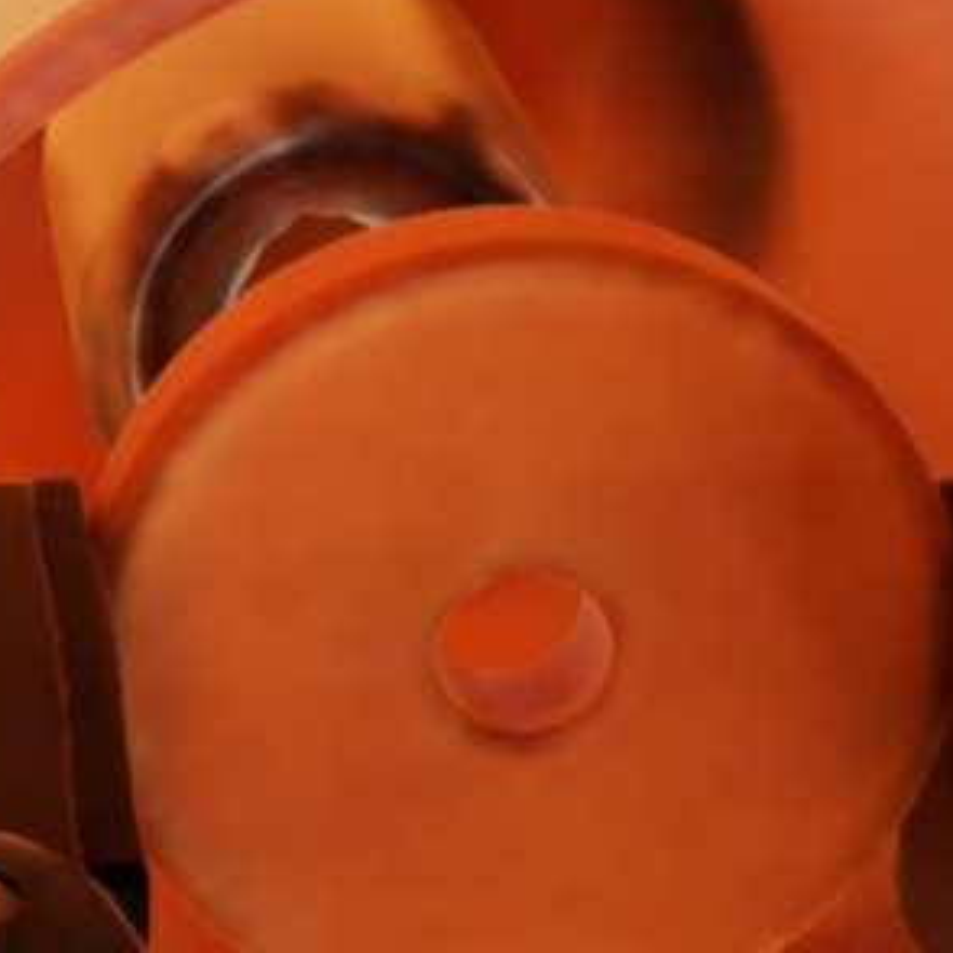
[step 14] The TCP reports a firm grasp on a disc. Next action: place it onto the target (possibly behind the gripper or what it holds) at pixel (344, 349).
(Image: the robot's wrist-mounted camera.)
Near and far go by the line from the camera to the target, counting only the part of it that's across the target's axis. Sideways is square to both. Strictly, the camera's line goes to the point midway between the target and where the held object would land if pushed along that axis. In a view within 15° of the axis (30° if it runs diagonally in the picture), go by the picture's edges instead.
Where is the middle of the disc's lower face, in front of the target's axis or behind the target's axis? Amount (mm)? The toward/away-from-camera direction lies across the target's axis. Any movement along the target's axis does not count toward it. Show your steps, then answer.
Leading end at (495, 588), target at (344, 349)
Gap along the axis ≈ 27.3 mm
Pushed straight on, it lands at (399, 366)
Its miss has a component of 37.2 px away from the viewer
Scale that way ≈ 18.13 px/mm
Offset = 37.2 / 18.13 = 2.1 mm
Final answer: Behind, 2.1 mm
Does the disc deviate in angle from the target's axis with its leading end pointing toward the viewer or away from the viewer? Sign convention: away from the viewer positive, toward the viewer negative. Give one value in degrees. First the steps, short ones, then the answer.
If it were straight, the disc would be seen about 26° from end-on
It's seen about 25° from end-on
Its tail end leans 26 - 25 = 1° toward the viewer, so its leading end points away from the viewer
Final answer: 1
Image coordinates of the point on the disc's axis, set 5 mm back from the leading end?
(518, 634)
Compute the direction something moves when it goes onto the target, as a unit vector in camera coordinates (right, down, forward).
[-0.03, -0.27, 0.96]
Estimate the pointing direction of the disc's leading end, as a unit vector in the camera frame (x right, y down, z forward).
[-0.04, -0.25, 0.97]
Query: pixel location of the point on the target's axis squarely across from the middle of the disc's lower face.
(431, 568)
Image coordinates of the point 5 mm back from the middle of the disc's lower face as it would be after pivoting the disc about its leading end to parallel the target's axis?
(516, 636)
